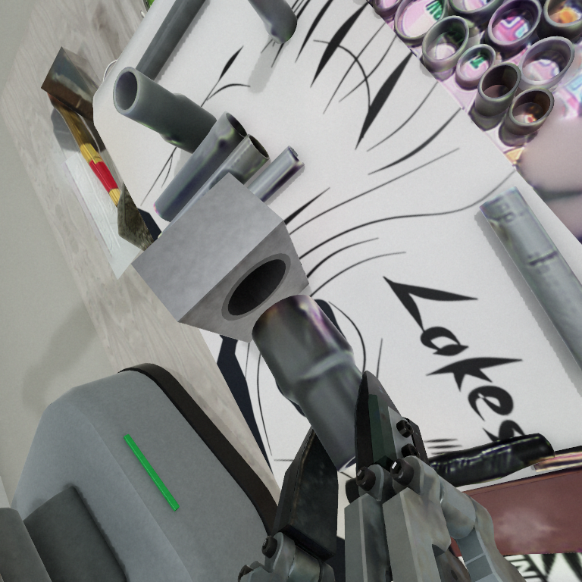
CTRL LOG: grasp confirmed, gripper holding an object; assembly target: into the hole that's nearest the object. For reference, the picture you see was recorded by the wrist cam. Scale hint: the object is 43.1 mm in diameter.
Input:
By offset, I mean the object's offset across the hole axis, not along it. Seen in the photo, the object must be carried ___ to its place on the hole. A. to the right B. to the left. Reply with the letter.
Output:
A
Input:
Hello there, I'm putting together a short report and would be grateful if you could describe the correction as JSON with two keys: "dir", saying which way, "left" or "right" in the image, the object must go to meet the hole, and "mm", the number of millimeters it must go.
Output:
{"dir": "right", "mm": 2}
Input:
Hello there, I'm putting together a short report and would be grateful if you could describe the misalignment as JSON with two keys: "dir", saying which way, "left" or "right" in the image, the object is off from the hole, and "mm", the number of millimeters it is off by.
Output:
{"dir": "left", "mm": 2}
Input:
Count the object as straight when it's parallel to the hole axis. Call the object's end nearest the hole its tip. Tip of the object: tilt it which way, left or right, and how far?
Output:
8° to the left
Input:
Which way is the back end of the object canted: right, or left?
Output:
It's canted left.
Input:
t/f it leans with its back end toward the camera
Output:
true
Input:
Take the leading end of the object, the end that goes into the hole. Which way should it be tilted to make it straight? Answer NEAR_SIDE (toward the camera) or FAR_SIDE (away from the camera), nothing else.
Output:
NEAR_SIDE
